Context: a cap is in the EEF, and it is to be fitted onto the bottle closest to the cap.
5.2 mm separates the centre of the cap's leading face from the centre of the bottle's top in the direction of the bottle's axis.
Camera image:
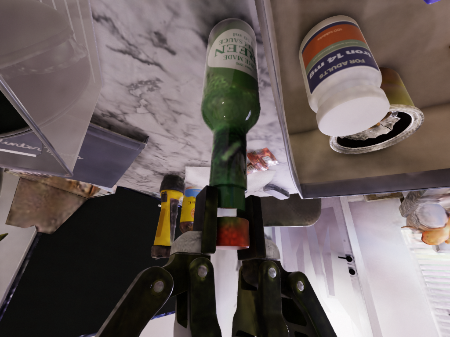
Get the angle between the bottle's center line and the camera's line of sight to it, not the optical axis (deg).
77°
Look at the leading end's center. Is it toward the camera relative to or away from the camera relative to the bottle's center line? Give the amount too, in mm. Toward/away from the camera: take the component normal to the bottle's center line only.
Unclear from this view: probably between 3 mm toward and 9 mm away. I'd look again from closer, or from another side.
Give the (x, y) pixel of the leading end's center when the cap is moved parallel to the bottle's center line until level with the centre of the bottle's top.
[227, 212]
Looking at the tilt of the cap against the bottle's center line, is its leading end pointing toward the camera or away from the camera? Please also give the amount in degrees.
Away, 2°
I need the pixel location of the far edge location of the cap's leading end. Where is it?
[227, 225]
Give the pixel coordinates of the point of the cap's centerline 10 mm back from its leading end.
[227, 238]
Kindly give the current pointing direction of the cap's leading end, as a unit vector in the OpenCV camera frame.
[0.02, -0.88, 0.47]
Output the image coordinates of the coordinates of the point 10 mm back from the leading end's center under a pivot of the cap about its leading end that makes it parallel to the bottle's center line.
[227, 238]
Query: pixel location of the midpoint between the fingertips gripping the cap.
[227, 196]
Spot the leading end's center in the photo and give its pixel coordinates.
[227, 221]
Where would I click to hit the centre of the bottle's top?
[227, 212]
